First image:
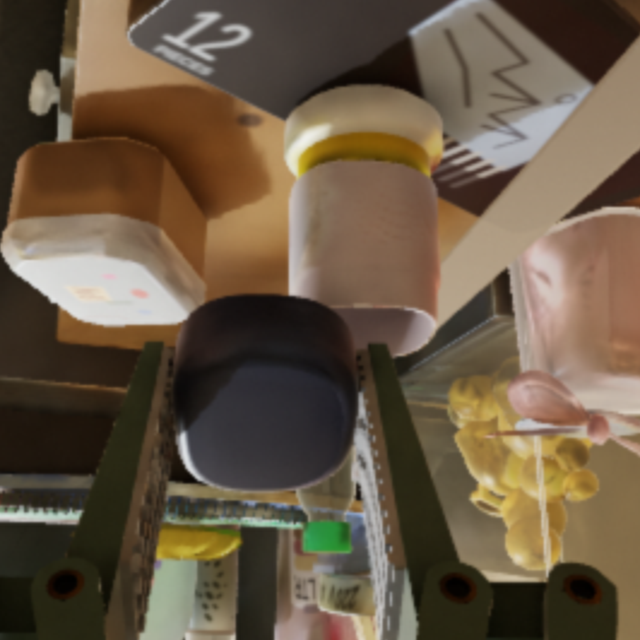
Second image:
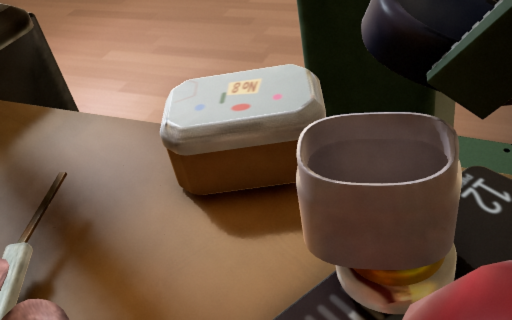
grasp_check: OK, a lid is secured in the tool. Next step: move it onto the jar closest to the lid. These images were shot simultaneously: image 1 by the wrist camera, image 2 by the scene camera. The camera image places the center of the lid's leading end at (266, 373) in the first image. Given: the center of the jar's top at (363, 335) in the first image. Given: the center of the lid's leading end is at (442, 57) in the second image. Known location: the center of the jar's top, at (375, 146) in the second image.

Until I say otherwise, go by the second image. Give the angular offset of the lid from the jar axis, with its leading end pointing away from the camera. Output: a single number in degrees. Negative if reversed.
1
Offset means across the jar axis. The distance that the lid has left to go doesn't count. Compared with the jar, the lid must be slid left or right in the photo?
Left
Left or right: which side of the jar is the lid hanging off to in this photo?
right
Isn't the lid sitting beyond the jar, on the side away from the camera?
Yes
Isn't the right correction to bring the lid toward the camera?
Yes
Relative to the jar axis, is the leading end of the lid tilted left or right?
left
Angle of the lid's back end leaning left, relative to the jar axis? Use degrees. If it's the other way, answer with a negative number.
-24
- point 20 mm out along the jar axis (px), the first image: (364, 404)
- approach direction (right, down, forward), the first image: [0.03, -0.92, 0.39]
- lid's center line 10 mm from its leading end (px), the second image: (455, 34)
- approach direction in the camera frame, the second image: [0.16, 0.76, 0.62]
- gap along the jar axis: 17.7 mm
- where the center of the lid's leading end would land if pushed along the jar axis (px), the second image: (439, 99)
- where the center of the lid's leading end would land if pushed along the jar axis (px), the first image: (268, 307)
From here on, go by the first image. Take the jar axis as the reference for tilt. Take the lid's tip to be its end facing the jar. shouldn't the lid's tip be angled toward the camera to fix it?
yes
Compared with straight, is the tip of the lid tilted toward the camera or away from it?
The tip is tilted 24° away from the camera.
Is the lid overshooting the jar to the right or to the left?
left
